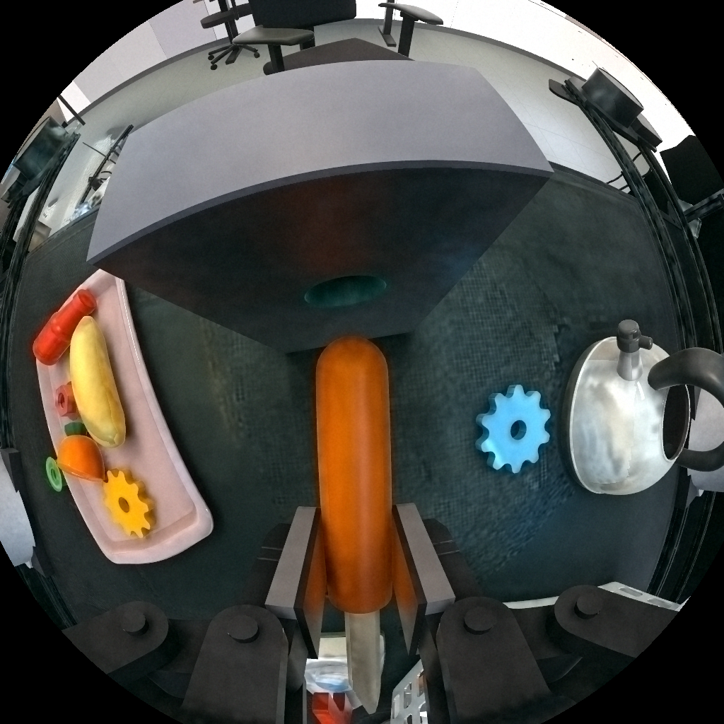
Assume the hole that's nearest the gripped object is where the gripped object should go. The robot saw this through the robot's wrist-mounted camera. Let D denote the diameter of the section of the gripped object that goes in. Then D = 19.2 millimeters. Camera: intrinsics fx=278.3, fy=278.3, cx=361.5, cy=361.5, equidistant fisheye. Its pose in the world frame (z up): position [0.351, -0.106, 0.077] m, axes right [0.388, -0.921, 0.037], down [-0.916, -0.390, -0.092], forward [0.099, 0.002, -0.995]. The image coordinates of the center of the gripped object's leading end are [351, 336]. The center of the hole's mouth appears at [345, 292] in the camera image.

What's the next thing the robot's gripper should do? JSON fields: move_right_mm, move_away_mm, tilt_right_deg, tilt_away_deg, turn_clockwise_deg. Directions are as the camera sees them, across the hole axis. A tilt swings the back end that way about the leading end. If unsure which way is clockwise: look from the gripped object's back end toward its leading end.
{"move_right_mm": 0.5, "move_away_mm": -1.6, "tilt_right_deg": 8, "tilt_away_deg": 4, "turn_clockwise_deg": 0}
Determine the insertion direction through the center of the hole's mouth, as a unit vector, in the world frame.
[0.84, 0.54, 0.00]
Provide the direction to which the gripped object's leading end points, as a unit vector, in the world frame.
[0.91, 0.41, -0.06]
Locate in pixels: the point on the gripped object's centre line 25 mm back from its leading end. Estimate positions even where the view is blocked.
[353, 431]
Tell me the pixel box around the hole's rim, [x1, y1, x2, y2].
[304, 275, 385, 306]
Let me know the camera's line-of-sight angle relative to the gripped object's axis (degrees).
76
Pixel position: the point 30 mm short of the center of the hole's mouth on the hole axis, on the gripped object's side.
[364, 404]
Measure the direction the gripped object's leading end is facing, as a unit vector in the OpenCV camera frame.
[-0.03, -0.99, 0.15]
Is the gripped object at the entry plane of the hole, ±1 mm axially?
no
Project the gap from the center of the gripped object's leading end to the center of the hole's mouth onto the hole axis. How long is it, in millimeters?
11.9 mm
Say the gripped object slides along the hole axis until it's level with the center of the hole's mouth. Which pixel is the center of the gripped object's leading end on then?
[344, 294]
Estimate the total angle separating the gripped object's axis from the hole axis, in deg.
9
